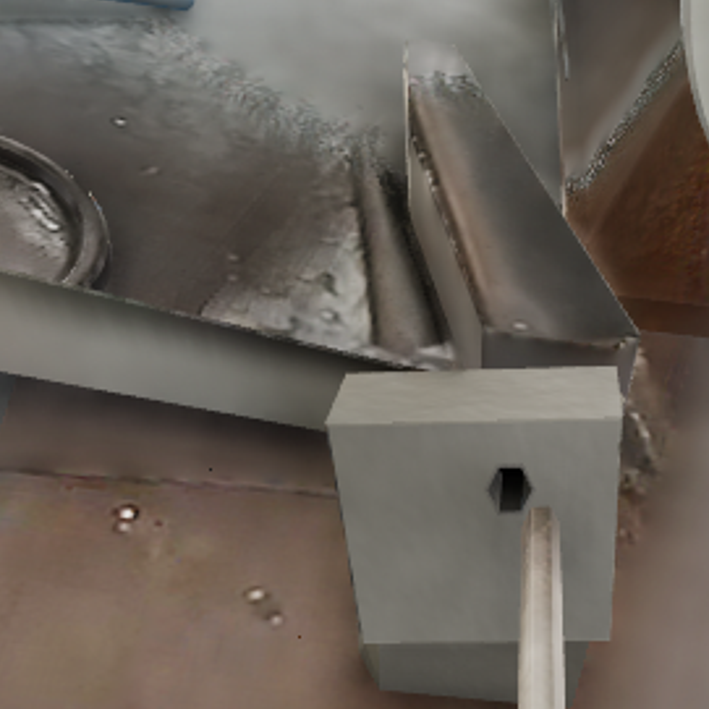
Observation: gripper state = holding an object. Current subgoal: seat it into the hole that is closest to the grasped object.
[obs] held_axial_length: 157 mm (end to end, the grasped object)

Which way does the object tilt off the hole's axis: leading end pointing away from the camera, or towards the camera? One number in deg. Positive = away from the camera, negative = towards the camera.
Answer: -1.5
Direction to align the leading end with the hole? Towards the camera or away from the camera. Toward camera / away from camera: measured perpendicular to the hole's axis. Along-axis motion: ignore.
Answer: away
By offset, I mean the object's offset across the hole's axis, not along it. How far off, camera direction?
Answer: 1.1 mm too close to the camera.
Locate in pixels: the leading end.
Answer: (540, 523)
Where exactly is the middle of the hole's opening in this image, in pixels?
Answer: (510, 489)
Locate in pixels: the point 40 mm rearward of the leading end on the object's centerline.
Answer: (541, 681)
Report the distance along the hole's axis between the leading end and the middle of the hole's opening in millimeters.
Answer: 13.5 mm
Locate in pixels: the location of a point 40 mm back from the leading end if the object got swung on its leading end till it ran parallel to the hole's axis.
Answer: (536, 673)
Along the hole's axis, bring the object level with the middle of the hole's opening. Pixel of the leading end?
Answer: (541, 484)
